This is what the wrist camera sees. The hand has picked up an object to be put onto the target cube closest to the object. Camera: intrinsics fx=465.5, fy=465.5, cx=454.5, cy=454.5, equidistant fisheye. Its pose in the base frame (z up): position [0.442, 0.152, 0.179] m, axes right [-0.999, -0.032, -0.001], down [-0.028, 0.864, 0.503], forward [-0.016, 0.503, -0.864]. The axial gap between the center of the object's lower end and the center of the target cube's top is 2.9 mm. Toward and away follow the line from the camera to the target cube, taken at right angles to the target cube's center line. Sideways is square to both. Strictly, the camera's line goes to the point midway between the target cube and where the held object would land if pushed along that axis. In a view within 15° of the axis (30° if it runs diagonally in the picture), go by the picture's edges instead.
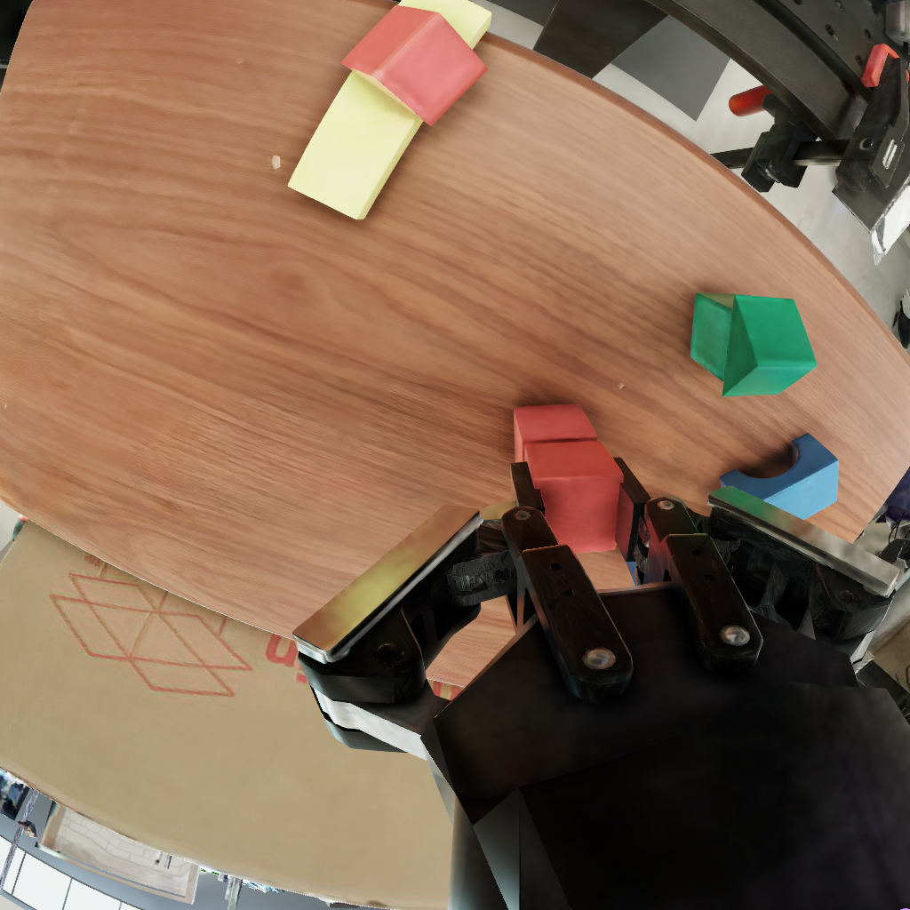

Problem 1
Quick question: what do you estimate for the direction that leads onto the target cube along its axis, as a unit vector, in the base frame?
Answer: [0.00, 0.00, -1.00]

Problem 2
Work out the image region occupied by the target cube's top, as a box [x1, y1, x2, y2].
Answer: [522, 435, 598, 506]

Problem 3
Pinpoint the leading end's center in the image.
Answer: [562, 476]

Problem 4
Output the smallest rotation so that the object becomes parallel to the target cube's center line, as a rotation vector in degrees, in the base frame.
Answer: [-8, -2, 0]

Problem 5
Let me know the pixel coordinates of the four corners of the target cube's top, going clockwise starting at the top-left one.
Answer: [522, 440], [598, 435], [592, 500], [522, 506]

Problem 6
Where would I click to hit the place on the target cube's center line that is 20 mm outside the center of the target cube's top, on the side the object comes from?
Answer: [570, 502]

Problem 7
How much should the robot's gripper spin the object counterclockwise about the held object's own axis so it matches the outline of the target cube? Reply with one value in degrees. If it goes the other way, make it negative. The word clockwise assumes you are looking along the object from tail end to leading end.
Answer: 1

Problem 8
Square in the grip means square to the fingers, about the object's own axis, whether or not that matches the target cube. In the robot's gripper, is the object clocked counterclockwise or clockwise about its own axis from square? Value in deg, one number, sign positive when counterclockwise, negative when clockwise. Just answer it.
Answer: 0

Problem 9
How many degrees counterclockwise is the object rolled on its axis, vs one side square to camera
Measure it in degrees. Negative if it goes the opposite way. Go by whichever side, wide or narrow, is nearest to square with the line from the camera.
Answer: -23

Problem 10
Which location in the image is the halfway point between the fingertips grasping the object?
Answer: [565, 483]

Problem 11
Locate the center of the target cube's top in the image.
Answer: [559, 472]

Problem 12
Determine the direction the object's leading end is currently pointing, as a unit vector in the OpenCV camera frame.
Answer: [0.03, -0.38, 0.93]

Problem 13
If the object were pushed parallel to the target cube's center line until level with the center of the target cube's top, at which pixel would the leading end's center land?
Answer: [560, 472]

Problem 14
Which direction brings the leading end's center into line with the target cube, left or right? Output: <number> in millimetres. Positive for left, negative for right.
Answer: 0.3

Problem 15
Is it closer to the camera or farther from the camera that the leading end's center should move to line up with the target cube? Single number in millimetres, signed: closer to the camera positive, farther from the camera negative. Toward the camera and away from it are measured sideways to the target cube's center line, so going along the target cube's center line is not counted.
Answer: 0.5

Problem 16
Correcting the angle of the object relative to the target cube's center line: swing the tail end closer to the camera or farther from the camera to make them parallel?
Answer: Farther

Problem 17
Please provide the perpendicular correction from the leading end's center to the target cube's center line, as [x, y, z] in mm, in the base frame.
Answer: [0.5, -0.3, 0.0]
